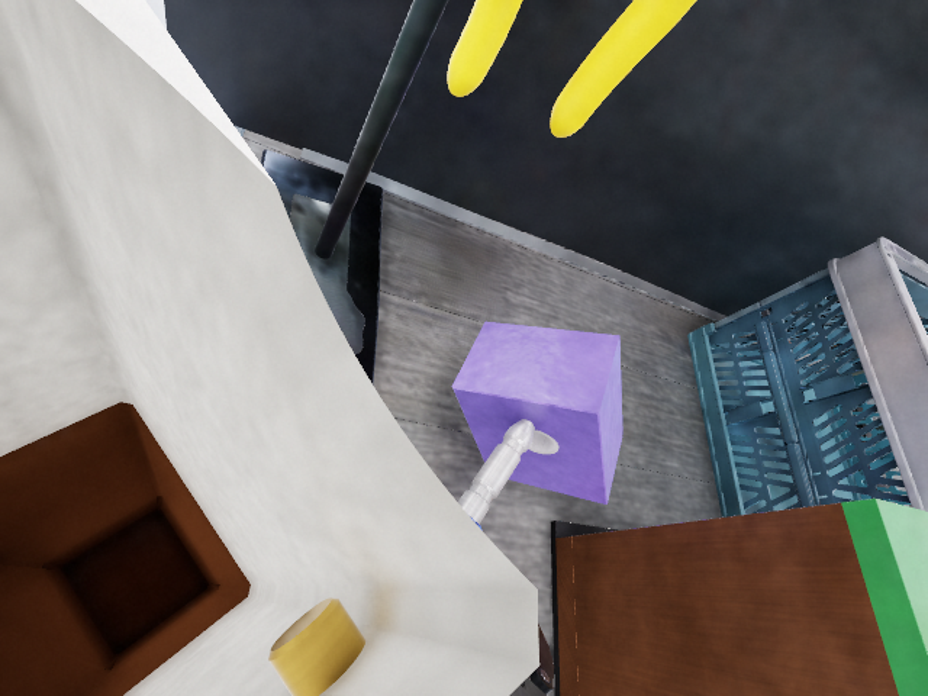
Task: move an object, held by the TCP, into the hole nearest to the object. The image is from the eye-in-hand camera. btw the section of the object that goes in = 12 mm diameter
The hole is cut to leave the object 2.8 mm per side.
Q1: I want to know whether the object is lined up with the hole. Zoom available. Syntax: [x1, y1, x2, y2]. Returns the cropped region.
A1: [390, 340, 600, 550]
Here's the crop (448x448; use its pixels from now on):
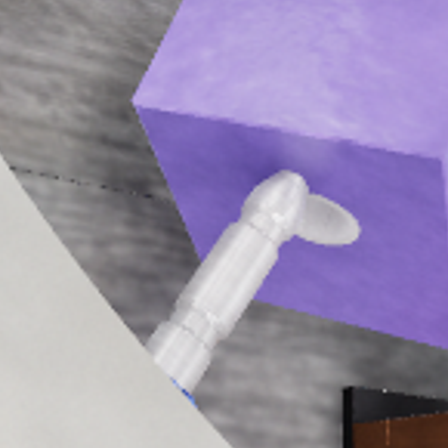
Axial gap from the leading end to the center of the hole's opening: 2.3 mm
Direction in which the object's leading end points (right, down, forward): [0.55, -0.63, 0.54]
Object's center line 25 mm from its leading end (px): [234, 269]
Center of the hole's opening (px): [313, 218]
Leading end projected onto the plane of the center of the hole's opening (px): [296, 172]
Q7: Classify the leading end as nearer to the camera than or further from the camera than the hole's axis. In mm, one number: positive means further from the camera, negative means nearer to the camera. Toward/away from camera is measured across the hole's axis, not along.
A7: -17.1
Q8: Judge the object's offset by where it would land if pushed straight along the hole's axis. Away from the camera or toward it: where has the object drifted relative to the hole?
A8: Toward it
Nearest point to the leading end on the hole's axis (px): [310, 226]
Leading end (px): [293, 181]
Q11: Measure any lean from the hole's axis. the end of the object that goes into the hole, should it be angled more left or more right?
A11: left
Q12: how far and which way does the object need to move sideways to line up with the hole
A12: 6.8 mm right
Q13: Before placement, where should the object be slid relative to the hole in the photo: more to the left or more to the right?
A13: It should be slid more to the right.
